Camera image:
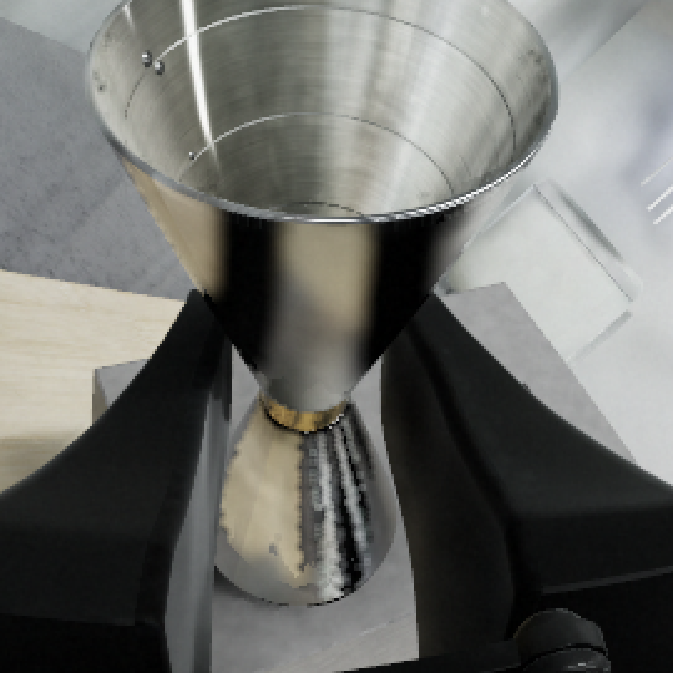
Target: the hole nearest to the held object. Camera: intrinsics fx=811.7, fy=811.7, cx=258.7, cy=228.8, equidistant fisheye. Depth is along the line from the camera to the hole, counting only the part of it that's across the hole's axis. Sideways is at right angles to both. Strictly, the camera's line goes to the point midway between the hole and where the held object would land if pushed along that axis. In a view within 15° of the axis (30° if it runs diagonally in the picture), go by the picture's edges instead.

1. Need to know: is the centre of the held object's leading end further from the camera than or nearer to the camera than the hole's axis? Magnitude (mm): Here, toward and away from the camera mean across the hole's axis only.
1.9 mm nearer

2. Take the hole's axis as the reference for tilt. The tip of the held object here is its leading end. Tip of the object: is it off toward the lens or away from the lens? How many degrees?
Away from the lens, 10°
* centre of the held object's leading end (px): x=297, y=511
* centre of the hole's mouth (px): x=294, y=516
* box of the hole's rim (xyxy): [196, 434, 388, 606]
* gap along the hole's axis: 5.8 mm
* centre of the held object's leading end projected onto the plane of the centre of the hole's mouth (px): x=291, y=523
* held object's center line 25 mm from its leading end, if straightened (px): x=327, y=448
